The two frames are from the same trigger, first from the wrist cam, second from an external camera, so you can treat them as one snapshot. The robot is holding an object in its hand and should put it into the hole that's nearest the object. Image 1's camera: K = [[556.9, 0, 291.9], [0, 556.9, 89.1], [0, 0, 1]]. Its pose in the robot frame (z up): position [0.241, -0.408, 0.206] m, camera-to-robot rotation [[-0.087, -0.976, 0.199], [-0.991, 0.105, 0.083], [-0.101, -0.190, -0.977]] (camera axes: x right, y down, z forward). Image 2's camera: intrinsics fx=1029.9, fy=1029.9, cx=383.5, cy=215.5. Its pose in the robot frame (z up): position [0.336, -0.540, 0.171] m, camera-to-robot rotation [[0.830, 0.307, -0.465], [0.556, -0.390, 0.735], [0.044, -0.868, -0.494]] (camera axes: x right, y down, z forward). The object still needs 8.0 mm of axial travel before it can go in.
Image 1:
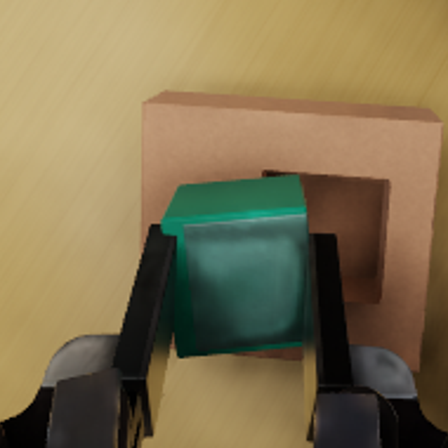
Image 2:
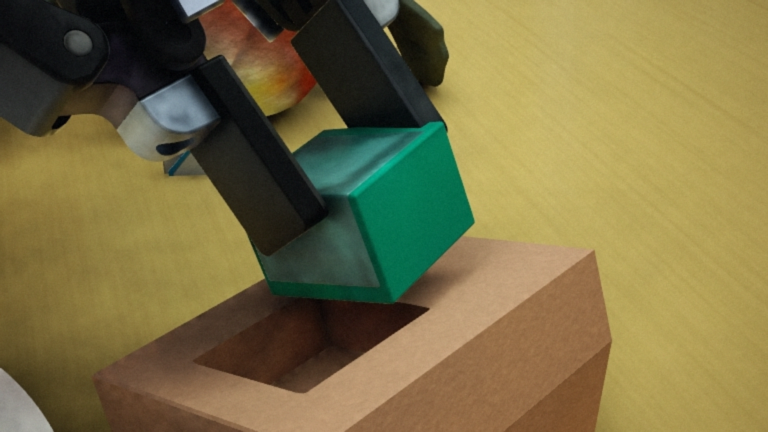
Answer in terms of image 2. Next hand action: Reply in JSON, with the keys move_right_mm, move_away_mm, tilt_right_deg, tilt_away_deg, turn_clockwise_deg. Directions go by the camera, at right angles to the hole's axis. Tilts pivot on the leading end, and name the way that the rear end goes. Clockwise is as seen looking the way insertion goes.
{"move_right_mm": -17.7, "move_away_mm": -11.8, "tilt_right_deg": 5, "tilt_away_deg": 4, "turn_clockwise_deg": 7}

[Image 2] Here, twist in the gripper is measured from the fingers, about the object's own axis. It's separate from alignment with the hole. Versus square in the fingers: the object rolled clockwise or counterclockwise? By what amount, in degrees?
8° counterclockwise
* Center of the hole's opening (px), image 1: (321, 238)
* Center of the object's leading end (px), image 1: (244, 239)
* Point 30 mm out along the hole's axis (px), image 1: (320, 291)
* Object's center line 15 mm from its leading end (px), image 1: (242, 264)
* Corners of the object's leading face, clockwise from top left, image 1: (177, 184), (300, 173), (309, 292), (190, 303)
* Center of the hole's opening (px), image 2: (309, 335)
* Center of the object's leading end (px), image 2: (374, 259)
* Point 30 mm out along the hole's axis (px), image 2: (270, 203)
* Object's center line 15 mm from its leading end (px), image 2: (352, 200)
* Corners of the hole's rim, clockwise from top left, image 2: (189, 361), (315, 287), (432, 308), (302, 395)
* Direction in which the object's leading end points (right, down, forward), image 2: [0.31, 0.87, 0.38]
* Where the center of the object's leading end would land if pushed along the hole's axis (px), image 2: (382, 292)
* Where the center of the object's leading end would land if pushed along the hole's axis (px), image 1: (248, 227)
